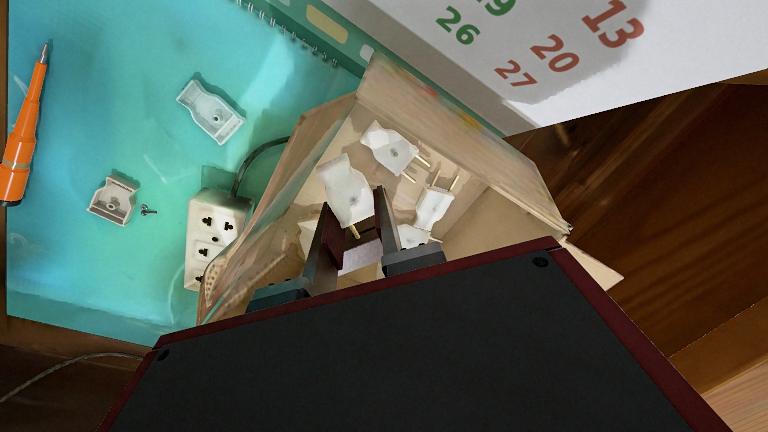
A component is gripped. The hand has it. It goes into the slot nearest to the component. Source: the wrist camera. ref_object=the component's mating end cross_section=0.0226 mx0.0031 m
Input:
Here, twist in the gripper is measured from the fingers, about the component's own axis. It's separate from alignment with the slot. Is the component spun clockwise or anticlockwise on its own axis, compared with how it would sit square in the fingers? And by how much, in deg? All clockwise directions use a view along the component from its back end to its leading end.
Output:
Anticlockwise, 8°
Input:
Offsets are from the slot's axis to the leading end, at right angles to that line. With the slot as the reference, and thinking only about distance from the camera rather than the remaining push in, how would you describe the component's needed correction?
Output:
Further from the camera
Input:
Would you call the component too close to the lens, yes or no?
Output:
Yes
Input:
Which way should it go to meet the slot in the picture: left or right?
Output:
Left
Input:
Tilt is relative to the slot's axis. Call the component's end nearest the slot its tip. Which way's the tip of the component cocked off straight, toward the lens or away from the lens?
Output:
Away
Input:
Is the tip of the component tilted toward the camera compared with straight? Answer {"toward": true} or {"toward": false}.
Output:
{"toward": false}
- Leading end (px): (370, 232)
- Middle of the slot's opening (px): (366, 230)
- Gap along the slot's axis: 1.3 mm
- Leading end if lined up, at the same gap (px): (365, 229)
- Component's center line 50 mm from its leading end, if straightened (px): (338, 171)
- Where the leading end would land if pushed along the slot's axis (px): (371, 233)
